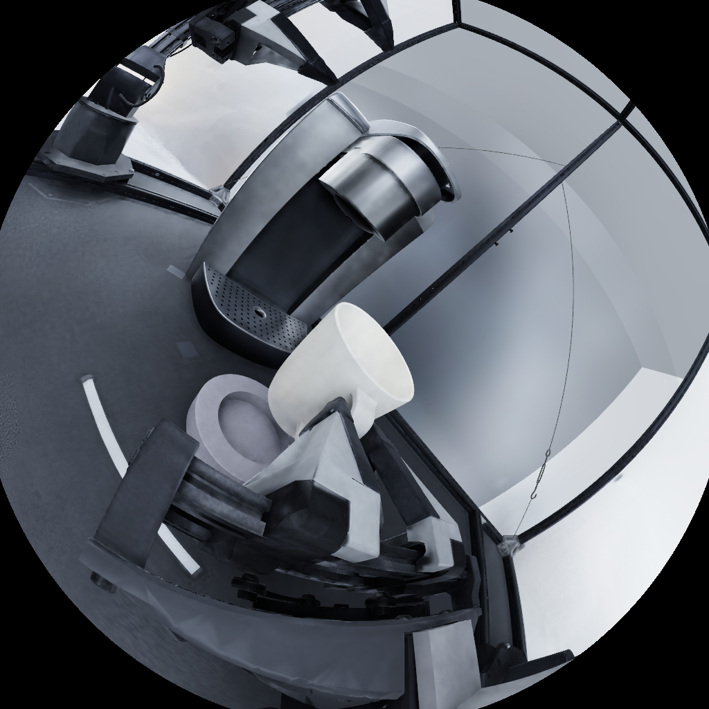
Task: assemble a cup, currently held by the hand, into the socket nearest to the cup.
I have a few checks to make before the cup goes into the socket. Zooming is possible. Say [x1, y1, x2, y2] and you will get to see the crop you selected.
[200, 260, 470, 530]
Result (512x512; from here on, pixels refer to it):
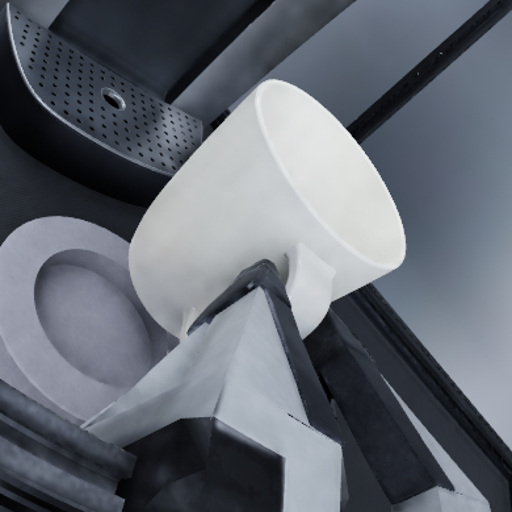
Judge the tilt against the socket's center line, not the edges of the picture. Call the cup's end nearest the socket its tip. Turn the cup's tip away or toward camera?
toward
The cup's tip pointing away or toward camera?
away
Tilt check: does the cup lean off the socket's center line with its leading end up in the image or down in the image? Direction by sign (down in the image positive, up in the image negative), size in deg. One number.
-4
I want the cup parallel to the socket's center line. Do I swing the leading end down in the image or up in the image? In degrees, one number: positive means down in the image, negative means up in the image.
4
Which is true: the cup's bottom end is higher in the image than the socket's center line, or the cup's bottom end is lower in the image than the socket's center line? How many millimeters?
lower, 13 mm
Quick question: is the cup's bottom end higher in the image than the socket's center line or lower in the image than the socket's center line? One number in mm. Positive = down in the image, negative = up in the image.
13
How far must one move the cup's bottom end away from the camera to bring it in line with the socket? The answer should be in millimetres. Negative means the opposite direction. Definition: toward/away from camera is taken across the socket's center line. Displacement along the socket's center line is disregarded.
-17
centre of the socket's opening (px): (104, 314)
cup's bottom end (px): (184, 282)
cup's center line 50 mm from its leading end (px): (264, 223)
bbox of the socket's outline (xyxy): [33, 249, 167, 386]
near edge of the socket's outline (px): (59, 353)
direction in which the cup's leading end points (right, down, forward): [-0.73, 0.56, 0.41]
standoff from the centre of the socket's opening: 33 mm
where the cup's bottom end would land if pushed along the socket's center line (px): (142, 319)
